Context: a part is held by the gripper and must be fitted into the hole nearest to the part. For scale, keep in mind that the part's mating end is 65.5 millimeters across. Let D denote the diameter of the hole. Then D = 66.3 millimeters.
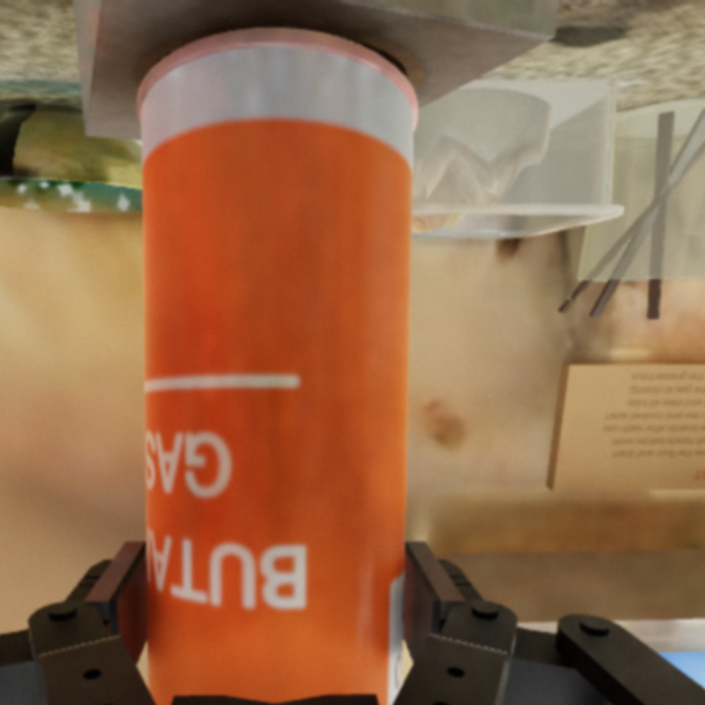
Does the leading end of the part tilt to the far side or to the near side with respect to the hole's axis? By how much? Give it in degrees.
far side, 12.5 deg
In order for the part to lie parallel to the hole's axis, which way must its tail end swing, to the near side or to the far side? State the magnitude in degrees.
far side, 12.5 deg
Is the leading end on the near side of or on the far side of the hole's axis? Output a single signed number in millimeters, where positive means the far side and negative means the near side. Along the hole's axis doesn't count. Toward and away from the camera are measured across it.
-18
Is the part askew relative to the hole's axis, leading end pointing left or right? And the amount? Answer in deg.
right, 0.7 deg
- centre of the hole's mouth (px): (279, 85)
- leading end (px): (278, 118)
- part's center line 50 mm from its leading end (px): (277, 329)
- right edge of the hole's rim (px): (405, 86)
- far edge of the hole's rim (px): (280, 121)
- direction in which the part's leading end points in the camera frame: [0.01, -1.00, -0.07]
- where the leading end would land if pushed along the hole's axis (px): (278, 59)
